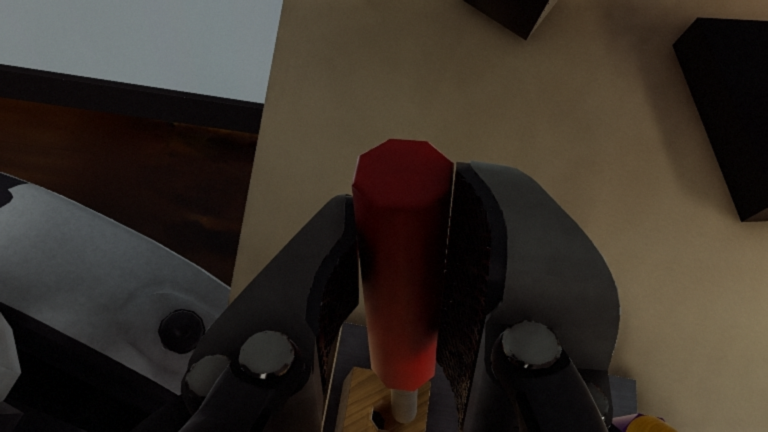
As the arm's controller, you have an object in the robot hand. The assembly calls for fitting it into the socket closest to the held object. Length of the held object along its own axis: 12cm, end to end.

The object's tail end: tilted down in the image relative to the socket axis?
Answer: No
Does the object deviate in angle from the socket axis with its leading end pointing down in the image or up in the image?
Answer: Down
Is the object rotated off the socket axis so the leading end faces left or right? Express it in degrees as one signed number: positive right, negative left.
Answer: 11
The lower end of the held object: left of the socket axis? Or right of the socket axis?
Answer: Right
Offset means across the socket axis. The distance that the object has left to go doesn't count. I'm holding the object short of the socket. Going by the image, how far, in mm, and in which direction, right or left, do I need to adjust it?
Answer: 3.6 mm, left
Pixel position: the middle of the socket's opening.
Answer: (386, 415)
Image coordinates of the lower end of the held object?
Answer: (404, 411)
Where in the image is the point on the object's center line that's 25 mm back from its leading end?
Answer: (404, 382)
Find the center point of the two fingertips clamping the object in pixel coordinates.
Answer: (404, 205)
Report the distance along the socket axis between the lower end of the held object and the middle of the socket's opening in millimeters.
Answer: Unclear from nearly end-on: roughly 0 to 20 mm. A side view would settle it.
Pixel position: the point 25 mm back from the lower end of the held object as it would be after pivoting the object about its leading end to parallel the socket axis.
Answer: (421, 402)
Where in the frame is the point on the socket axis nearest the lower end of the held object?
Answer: (393, 411)
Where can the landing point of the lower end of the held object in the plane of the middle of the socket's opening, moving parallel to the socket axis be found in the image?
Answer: (396, 415)
